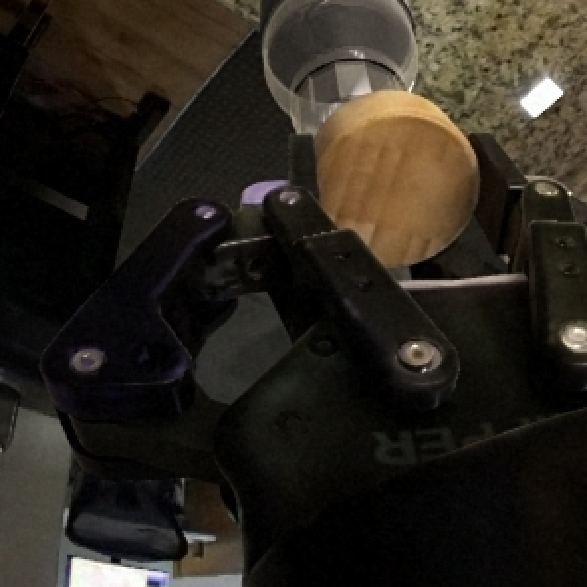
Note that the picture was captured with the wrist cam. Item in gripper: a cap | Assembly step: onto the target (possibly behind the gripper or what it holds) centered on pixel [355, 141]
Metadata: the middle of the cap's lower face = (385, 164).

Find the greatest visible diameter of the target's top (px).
118 px
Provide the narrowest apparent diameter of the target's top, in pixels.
87 px
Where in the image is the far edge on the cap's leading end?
(399, 230)
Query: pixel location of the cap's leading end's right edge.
(459, 147)
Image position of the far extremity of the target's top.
(364, 181)
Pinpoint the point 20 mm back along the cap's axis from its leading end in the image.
(396, 190)
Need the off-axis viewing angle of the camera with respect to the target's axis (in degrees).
42 degrees
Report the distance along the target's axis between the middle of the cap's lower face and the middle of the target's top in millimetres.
24 mm
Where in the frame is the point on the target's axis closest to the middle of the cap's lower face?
(363, 189)
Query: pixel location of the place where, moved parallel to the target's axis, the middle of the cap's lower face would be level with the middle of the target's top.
(375, 117)
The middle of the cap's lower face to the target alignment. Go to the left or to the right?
Left
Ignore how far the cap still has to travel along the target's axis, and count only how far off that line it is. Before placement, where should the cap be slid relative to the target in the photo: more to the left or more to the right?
It should be slid more to the left.
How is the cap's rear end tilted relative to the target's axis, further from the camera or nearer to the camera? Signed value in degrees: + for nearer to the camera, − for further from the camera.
22
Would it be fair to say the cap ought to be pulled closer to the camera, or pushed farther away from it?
pushed
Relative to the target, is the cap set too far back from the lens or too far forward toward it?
Too far forward toward the lens, 9 mm.
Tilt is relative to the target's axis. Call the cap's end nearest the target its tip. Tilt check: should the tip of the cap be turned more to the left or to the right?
right
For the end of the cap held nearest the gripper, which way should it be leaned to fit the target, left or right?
left
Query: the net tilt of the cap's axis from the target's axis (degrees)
22 degrees
